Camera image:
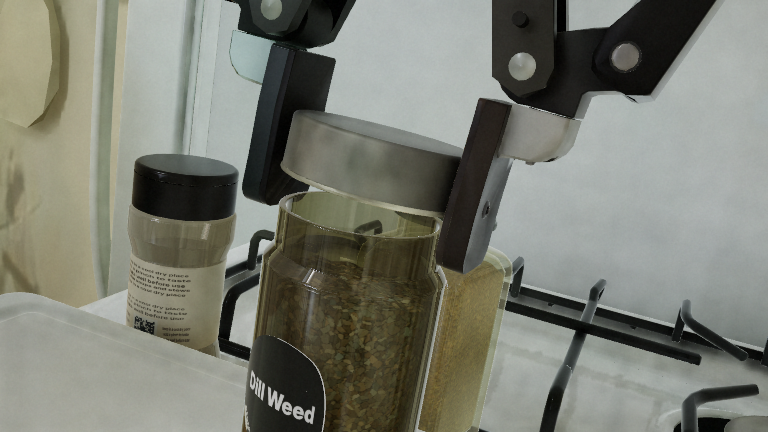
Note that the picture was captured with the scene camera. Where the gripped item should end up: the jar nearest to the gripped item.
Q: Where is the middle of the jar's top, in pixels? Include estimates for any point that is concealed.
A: [363, 212]
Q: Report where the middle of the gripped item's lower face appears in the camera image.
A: [374, 188]
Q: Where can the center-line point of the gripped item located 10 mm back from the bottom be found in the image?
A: [384, 147]
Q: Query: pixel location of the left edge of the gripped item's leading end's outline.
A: [280, 164]
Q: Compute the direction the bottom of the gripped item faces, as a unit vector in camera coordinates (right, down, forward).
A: [-0.25, 0.95, 0.19]
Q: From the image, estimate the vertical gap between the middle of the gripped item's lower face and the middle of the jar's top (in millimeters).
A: 5.2 mm
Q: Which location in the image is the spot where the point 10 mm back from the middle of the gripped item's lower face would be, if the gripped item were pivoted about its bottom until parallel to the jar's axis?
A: [381, 147]
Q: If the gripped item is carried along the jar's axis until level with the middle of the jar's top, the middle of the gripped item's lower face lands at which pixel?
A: [371, 209]
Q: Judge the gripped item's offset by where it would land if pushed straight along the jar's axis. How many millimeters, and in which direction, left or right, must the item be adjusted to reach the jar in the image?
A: 1.7 mm, left
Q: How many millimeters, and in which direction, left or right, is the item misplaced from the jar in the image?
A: 1.7 mm, right
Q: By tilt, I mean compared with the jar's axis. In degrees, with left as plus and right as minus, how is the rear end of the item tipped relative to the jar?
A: -5°
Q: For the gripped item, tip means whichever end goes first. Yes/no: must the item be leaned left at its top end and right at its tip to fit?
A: yes
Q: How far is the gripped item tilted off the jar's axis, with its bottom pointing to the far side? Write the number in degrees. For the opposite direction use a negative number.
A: -3
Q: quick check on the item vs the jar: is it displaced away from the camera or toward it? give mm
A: away from the camera, 3.9 mm
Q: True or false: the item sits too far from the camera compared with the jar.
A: True
